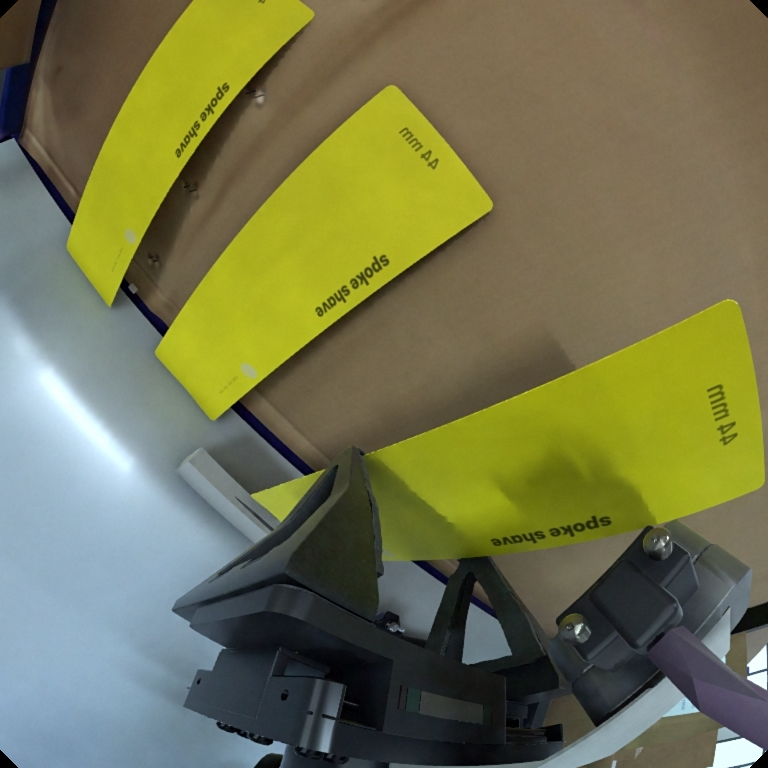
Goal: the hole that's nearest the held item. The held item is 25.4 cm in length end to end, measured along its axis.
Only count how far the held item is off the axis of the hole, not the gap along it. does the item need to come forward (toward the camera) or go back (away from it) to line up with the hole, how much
forward, 4.2 mm

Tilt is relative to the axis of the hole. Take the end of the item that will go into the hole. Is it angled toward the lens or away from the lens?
Away from the lens
